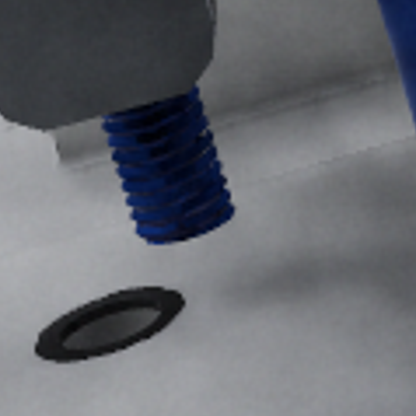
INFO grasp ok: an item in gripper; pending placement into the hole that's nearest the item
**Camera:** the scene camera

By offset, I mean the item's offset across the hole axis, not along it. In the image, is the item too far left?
No
